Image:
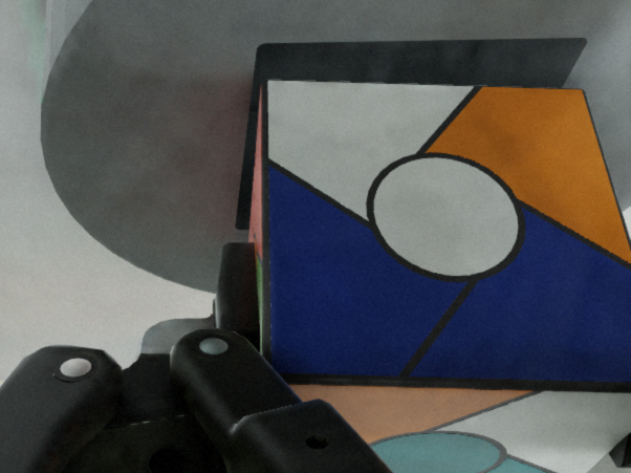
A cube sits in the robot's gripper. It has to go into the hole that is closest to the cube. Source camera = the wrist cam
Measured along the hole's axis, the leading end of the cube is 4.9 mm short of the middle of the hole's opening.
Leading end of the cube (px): [395, 180]
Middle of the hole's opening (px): [390, 145]
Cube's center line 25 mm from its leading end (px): [408, 287]
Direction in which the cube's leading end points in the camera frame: [0.02, -0.80, 0.59]
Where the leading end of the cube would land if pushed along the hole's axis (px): [390, 160]
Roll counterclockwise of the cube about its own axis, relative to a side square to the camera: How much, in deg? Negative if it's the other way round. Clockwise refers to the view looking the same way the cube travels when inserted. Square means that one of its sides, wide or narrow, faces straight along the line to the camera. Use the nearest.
-14
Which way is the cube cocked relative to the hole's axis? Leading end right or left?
Right
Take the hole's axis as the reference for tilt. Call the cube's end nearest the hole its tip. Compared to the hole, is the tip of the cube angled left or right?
Right.
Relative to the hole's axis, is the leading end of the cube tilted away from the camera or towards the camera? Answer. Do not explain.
Away
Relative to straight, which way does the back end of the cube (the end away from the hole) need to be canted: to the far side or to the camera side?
Far side
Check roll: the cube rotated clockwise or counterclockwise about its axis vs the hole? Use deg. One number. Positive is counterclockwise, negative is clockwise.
2
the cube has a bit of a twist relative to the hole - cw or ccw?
ccw
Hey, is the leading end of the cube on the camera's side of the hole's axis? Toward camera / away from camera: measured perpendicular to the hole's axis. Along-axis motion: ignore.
No
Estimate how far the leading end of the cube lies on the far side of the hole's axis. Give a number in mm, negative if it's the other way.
5
